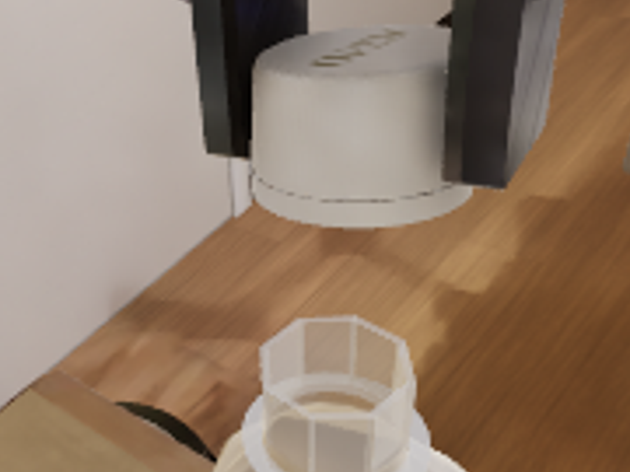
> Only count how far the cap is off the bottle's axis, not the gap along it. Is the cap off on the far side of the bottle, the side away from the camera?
Yes

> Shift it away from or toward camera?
Toward

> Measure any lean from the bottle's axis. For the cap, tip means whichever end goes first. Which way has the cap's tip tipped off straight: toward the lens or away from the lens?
Toward the lens, by 11°.

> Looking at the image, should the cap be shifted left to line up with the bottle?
Yes

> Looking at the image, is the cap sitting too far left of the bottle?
No

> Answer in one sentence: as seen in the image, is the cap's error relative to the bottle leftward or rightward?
Its error is rightward.
